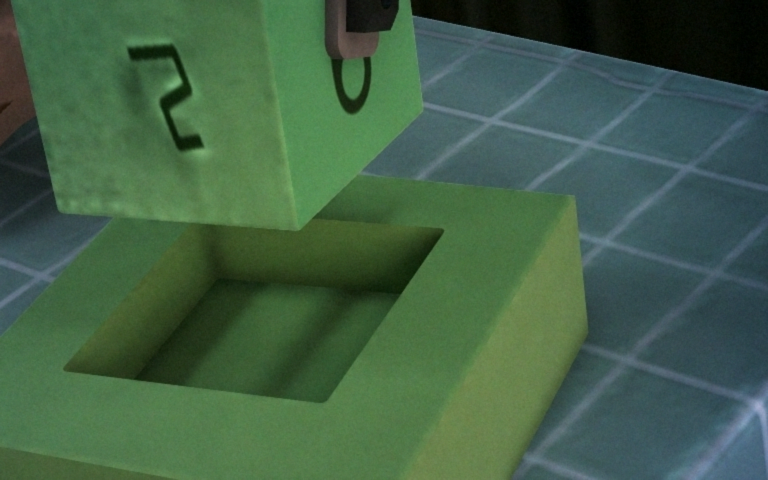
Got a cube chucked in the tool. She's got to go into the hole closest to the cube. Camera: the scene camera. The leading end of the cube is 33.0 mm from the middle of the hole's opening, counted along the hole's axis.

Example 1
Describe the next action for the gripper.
Swing the cube's upper end 2° left and 6° towards the camera, pivoting on its lower end. Move the cube 4 mm left and 13 mm towards the camera. Then guide it straight in.
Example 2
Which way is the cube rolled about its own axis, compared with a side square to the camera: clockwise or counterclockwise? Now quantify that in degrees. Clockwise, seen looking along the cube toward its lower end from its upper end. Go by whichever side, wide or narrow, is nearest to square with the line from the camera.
Clockwise, 33°
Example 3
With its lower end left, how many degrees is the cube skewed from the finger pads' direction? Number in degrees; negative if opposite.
0
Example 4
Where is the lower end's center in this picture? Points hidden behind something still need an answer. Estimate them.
(247, 161)
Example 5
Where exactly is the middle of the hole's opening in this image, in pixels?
(259, 297)
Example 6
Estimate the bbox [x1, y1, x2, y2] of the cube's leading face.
[56, 97, 425, 239]
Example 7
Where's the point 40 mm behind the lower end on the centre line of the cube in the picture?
(221, 14)
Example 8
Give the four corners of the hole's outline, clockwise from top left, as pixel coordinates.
(208, 203), (445, 229), (321, 411), (61, 369)
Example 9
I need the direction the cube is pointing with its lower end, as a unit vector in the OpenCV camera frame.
[0.12, 0.89, 0.44]
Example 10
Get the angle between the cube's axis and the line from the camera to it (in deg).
67°
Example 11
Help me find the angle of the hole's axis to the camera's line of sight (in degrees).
57°
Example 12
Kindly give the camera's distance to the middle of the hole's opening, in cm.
46.8 cm
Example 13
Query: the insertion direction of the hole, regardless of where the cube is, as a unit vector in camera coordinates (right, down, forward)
[0.14, 0.83, 0.53]
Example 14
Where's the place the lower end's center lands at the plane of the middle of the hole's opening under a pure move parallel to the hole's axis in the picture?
(269, 268)
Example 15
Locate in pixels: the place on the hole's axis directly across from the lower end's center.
(236, 189)
